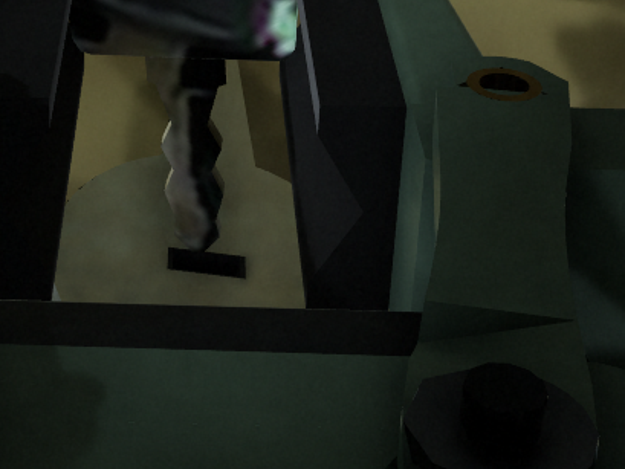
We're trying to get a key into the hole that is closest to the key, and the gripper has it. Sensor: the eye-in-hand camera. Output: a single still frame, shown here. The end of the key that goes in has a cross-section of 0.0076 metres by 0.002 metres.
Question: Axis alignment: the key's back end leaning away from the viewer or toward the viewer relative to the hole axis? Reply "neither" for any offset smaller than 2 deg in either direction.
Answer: toward

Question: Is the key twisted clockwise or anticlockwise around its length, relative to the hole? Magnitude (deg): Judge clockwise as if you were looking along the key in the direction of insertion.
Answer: 5 deg clockwise
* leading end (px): [198, 245]
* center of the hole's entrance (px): [206, 262]
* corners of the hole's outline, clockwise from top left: [173, 249], [240, 257], [240, 276], [172, 268]
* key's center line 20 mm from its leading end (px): [191, 136]
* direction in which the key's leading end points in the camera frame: [0.07, 0.78, 0.62]
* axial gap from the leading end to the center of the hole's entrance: 3.1 mm
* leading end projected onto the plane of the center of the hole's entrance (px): [195, 262]
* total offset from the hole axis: 1.5 mm
